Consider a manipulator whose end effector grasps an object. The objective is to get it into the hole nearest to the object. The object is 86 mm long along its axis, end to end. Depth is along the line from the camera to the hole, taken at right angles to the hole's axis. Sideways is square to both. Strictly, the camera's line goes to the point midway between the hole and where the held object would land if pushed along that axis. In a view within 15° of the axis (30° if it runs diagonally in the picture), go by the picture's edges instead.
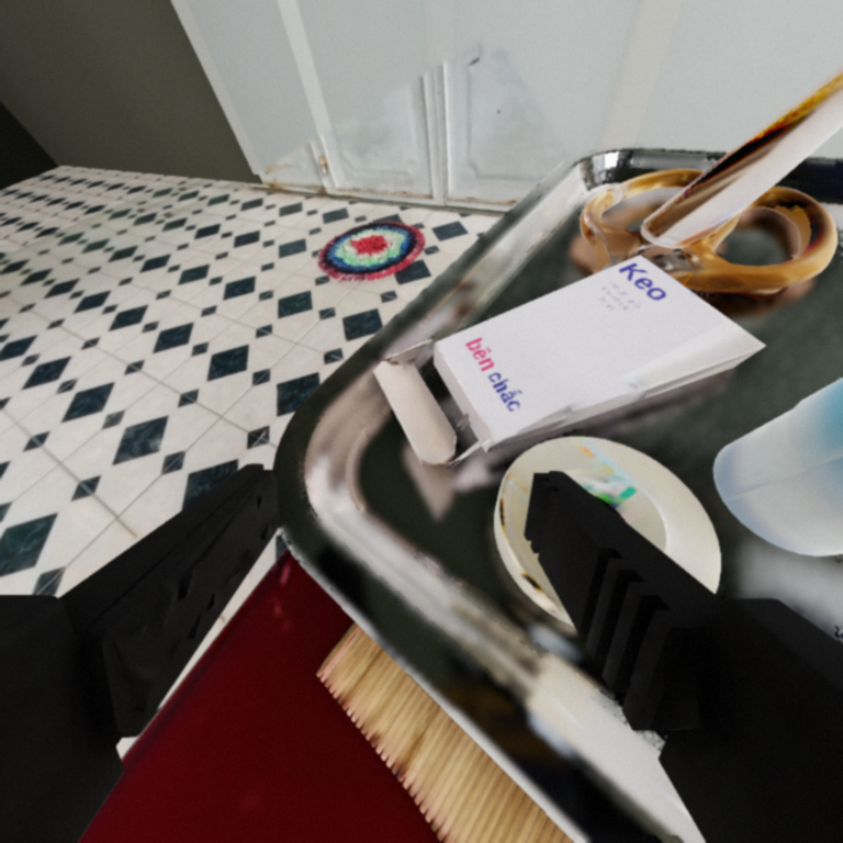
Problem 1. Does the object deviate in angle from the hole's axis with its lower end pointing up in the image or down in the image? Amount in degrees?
Up, 4°
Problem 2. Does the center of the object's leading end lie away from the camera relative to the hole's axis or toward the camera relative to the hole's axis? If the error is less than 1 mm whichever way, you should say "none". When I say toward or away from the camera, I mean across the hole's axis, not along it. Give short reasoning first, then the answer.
Lower end at (782, 491), hole at (600, 518)
Gap along the axis ≈ 20.9 mm
Pushed straight in, it lands at (705, 523)
Its miss has a component of 76.5 px away from the camera
Scale that way ≈ 3.84 px/mm
Offset = 76.5 / 3.84 = 19.9 mm
So: Away
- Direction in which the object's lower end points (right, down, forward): [0.08, 0.50, 0.86]
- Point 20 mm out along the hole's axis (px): (638, 488)
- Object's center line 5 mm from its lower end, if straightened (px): (808, 480)
